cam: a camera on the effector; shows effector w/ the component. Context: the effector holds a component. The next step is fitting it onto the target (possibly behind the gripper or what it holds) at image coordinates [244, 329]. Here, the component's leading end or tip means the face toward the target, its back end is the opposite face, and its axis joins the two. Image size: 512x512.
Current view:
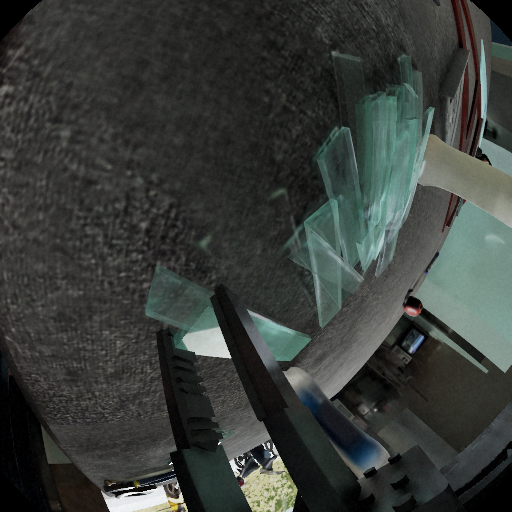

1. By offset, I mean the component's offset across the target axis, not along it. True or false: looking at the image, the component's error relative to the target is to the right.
True
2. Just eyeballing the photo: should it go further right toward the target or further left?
It should go further left.
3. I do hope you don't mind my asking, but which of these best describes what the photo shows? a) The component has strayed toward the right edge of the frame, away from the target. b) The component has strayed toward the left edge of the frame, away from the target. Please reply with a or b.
a
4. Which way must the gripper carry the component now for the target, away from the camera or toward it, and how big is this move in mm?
Away from the camera, 4.3 mm.
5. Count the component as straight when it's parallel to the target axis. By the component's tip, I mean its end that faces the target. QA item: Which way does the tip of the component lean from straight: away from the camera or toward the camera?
The tip leans 4° toward the camera.
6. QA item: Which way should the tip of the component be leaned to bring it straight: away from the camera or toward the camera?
The tip should be leaned 4° away from the camera.
